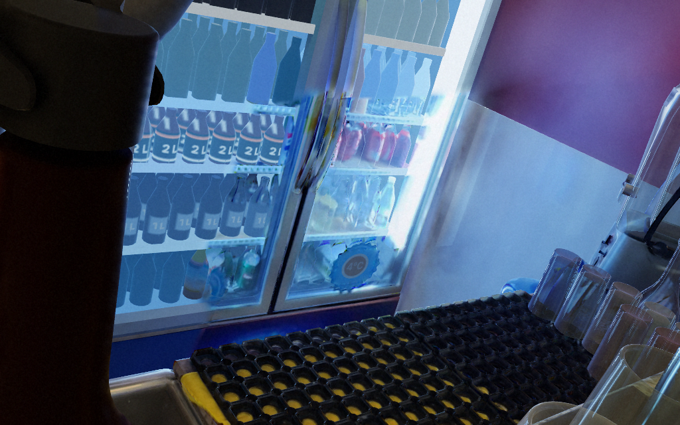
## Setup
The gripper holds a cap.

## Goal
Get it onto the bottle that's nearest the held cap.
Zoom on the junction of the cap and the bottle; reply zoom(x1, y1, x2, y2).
zoom(0, 0, 270, 270)
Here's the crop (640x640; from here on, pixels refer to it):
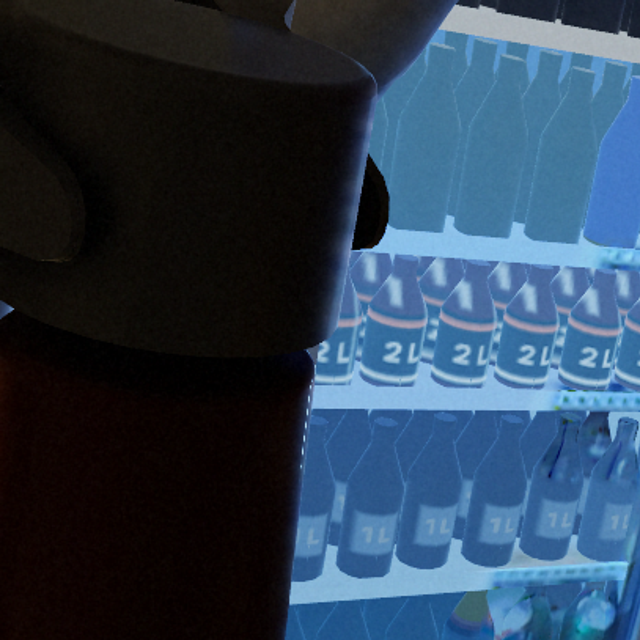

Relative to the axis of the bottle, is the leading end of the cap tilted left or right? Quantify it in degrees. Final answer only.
1 degree left

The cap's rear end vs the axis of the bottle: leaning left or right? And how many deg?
1 degree right
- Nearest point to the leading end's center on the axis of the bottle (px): (166, 294)
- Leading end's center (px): (166, 291)
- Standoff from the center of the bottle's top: 4.8 mm
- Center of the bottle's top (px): (162, 342)
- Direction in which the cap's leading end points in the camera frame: [-0.28, 0.89, 0.37]
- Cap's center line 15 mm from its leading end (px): (186, 134)

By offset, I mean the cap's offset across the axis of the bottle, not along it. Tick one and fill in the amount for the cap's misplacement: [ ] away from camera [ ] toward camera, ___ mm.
Away from camera, 0.7 mm

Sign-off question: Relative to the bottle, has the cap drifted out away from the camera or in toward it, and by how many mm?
Out away from the camera, 0.7 mm
